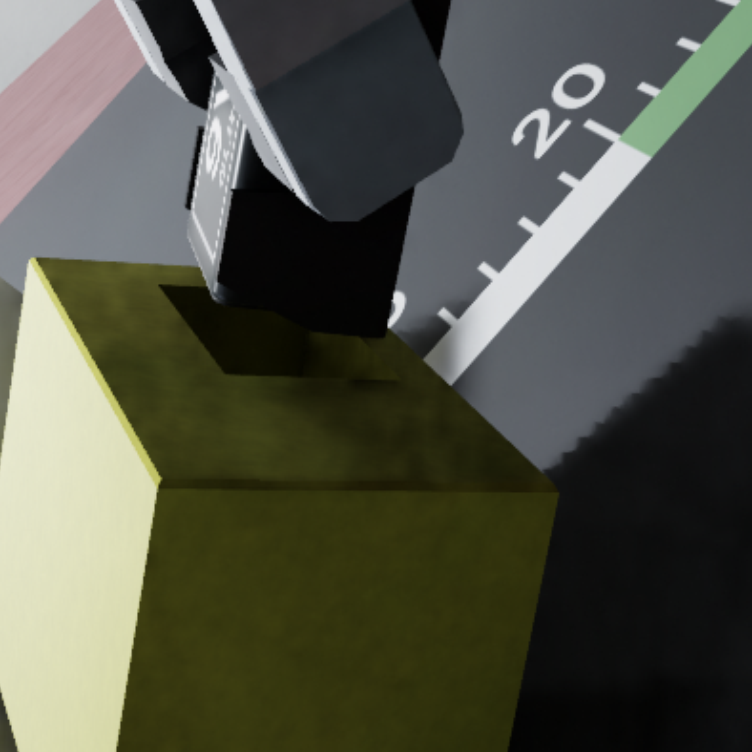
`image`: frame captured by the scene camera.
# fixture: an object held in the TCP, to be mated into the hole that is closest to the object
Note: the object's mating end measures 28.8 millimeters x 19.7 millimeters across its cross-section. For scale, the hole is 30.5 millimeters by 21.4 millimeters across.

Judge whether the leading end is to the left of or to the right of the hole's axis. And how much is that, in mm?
left, 0.3 mm
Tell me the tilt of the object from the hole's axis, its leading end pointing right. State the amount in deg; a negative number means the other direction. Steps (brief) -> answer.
Leading end at (278, 288)
10 mm back along its center line: (293, 205)
If it were straight, that would be at (292, 205)
The difference has a component of 1.2 px right
At about 8.7 px/mm, that's 1.2 / 8.7 = 0.1 mm
Its tail end leans asin(0.1 / 10) = 1° that way, so its leading end points left
Final answer: -1
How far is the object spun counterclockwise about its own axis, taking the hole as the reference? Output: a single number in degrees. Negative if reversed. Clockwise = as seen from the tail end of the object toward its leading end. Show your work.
Across its leading end, its midline runs from (198, 279) to (357, 296)
Matched to the hole, that would run from (200, 283) to (354, 292)
So it's rolled about 8° clockwise
Final answer: -8
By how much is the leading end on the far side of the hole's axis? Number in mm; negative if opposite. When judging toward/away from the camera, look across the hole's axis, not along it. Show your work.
Leading end at (278, 288), hole at (274, 330)
Gap along the axis ≈ 7.2 mm
Pushed straight in, it lands at (268, 347)
Its miss has a component of 17.7 px to the near side
Scale that way ≈ 2.71 px/mm
Offset = 17.7 / 2.71 = 6.5 mm
Final answer: -6.5
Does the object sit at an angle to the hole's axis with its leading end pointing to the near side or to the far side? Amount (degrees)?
far side, 1°
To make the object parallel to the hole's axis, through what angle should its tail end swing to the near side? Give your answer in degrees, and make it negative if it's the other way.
-1
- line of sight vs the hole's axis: 72°
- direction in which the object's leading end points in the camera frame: [-0.18, 0.97, 0.18]
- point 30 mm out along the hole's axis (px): (314, 88)
